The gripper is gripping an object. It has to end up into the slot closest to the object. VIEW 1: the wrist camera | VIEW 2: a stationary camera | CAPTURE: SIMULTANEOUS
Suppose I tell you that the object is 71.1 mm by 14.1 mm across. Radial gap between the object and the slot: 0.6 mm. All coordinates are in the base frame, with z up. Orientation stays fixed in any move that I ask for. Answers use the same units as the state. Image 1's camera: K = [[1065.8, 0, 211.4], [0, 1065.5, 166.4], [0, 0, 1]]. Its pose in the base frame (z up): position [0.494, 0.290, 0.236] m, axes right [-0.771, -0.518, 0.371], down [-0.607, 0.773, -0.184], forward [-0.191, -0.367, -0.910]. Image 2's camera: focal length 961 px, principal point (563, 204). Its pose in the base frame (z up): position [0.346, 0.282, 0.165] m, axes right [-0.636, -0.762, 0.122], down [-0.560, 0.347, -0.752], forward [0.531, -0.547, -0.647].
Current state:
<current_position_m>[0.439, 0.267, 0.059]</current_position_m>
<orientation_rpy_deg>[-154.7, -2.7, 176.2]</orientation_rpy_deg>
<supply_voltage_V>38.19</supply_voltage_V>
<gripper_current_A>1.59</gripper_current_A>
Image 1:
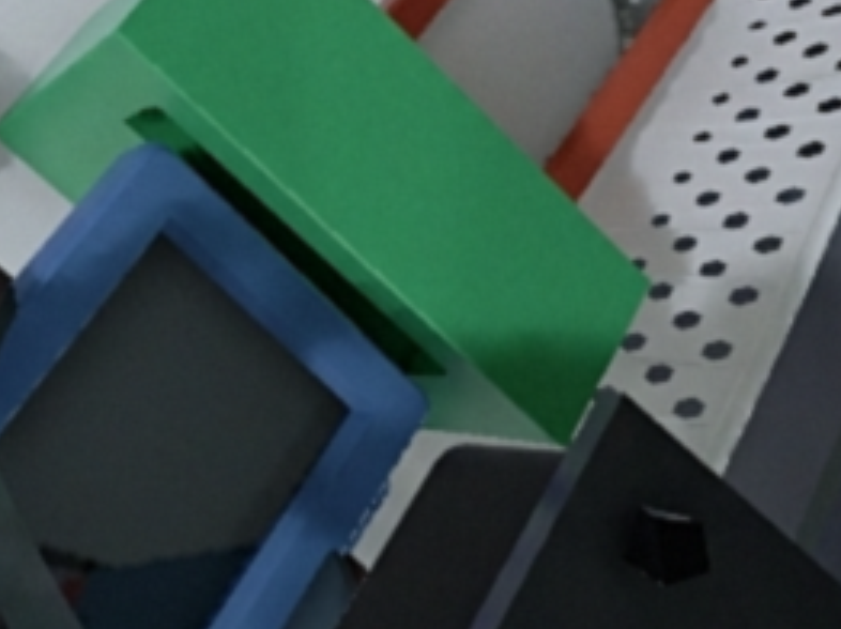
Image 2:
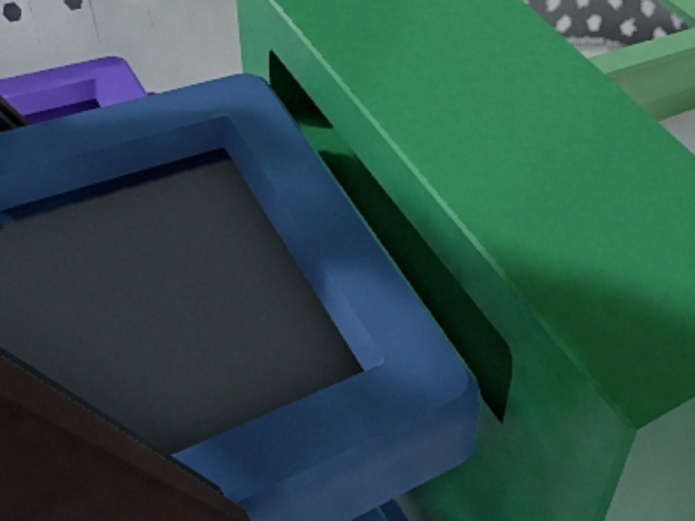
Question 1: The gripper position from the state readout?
[0.439, 0.267, 0.059]
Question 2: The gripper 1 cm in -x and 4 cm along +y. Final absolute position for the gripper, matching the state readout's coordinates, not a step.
[0.429, 0.307, 0.059]
